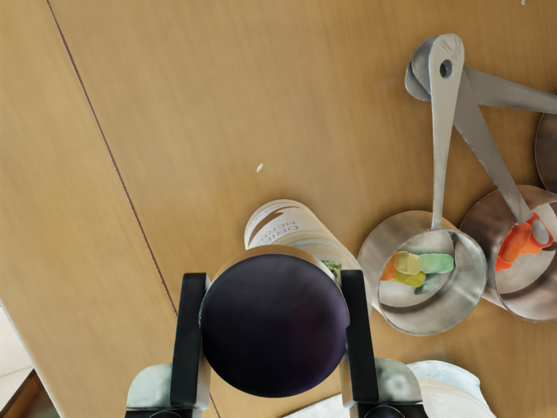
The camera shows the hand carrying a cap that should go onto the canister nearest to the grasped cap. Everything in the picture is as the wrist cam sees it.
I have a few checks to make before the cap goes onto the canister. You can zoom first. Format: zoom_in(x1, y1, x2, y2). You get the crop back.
zoom_in(90, 78, 430, 418)
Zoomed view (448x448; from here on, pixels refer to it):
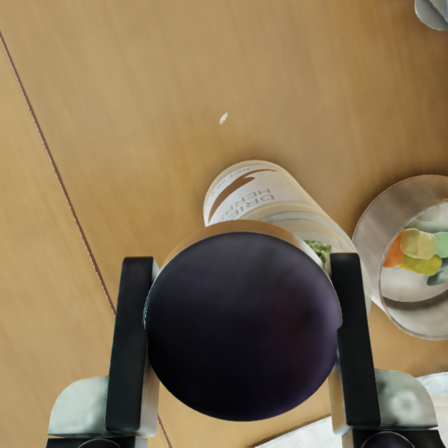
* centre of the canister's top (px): [299, 303]
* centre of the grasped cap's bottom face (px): [243, 308]
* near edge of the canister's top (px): [275, 236]
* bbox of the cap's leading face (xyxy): [151, 218, 334, 393]
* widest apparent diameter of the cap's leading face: 183 px
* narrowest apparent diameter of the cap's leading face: 173 px
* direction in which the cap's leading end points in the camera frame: [0.00, -0.15, 0.99]
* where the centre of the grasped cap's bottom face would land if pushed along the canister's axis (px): [240, 298]

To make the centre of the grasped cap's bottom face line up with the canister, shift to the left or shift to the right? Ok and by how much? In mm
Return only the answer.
right, 13.5 mm

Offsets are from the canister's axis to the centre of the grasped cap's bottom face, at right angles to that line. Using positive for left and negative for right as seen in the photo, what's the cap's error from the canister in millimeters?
+13.5 mm

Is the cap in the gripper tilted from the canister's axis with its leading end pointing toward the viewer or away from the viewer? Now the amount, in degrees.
away, 6°

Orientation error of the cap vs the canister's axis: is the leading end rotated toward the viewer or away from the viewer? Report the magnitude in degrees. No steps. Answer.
away, 6°

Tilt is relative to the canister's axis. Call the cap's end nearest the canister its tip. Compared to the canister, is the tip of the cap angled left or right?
Right.

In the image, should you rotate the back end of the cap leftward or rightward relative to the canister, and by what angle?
Rightward, 5°

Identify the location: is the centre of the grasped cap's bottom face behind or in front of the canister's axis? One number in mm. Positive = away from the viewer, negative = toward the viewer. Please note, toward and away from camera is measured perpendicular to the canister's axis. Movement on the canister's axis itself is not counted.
-7.2

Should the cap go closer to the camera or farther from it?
Farther
